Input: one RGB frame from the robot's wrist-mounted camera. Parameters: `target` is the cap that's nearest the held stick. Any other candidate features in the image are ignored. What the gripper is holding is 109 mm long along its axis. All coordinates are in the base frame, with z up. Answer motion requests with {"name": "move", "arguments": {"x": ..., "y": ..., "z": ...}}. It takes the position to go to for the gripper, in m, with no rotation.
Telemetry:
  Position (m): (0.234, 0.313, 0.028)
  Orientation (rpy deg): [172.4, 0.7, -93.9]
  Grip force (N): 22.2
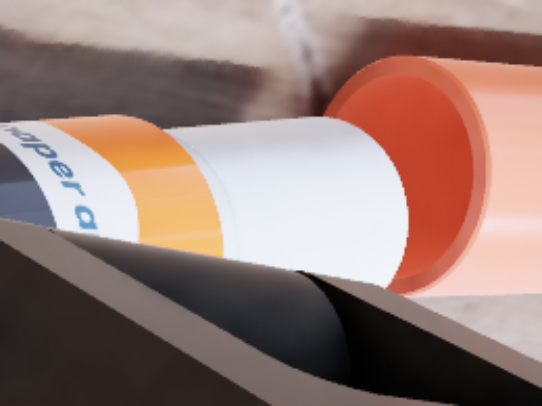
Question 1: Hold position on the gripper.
{"name": "move", "arguments": {"x": 0.234, "y": 0.313, "z": 0.028}}
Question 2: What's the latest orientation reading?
[172.4, 0.7, -93.9]
